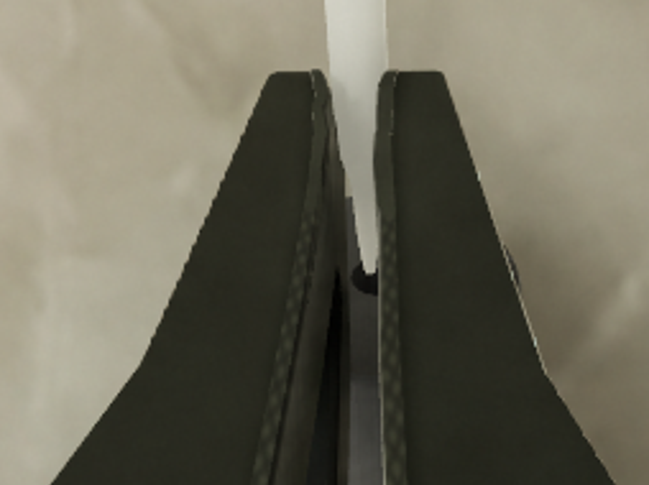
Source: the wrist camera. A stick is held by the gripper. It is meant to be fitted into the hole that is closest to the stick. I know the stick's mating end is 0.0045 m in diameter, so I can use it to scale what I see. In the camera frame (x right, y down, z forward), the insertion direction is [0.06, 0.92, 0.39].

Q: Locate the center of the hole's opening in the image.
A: (378, 277)
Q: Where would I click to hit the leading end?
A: (370, 272)
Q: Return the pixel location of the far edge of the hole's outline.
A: (378, 258)
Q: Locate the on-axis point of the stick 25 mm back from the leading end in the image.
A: (357, 40)
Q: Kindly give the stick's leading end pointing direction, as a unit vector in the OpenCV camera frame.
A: [0.08, 0.87, 0.50]
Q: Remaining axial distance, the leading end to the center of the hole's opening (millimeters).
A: 8.2 mm
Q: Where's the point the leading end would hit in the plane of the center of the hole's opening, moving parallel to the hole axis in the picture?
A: (372, 345)
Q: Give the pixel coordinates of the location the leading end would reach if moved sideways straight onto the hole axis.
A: (376, 206)
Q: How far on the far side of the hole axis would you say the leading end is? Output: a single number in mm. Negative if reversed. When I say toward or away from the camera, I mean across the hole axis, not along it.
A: -9.5
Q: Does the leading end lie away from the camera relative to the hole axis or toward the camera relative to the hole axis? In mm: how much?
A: toward, 9.5 mm
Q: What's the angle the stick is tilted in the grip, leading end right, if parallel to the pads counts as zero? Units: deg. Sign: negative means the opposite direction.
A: -1
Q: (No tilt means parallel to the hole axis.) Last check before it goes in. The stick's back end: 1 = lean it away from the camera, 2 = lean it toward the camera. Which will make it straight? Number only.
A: 1
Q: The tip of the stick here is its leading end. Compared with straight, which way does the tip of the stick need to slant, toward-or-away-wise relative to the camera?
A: Toward the camera
